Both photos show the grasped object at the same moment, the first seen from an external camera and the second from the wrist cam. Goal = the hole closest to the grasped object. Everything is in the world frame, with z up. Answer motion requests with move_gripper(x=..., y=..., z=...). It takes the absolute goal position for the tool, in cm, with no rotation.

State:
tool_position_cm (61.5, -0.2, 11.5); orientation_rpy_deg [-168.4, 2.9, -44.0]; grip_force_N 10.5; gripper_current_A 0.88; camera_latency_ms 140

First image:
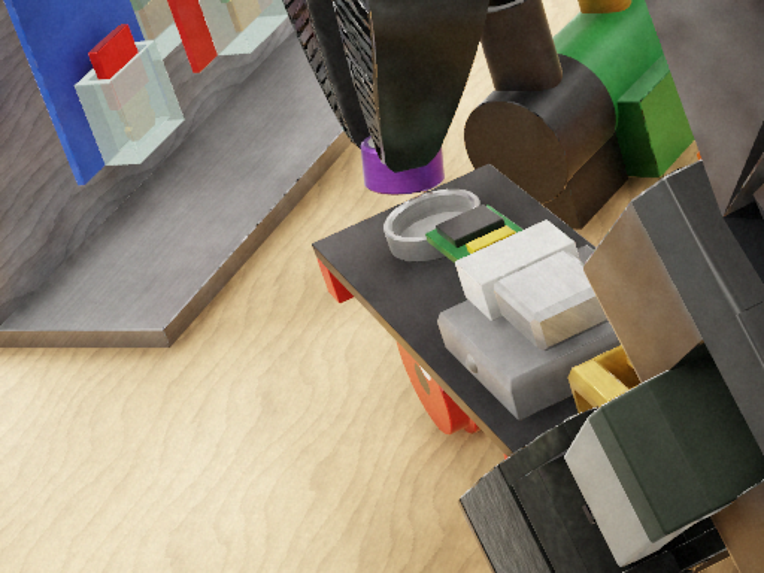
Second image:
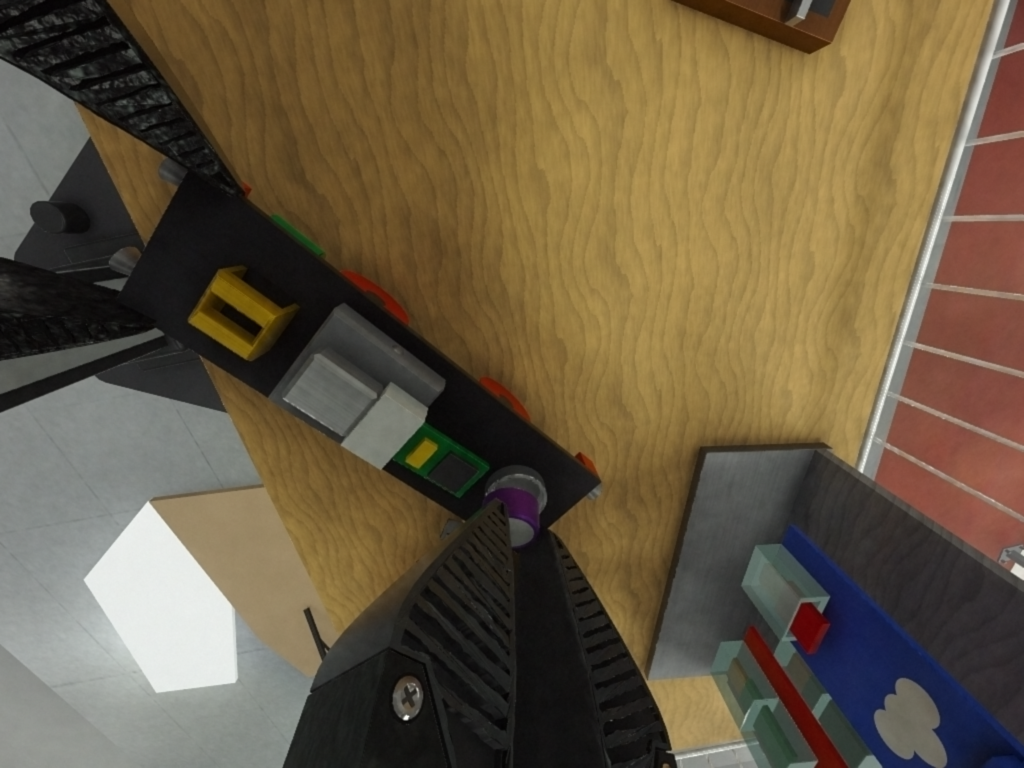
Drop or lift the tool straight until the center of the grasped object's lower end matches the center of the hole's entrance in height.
move_gripper(x=61.5, y=-0.2, z=10.0)
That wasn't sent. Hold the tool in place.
move_gripper(x=61.5, y=-0.2, z=11.5)
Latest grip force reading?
10.5 N
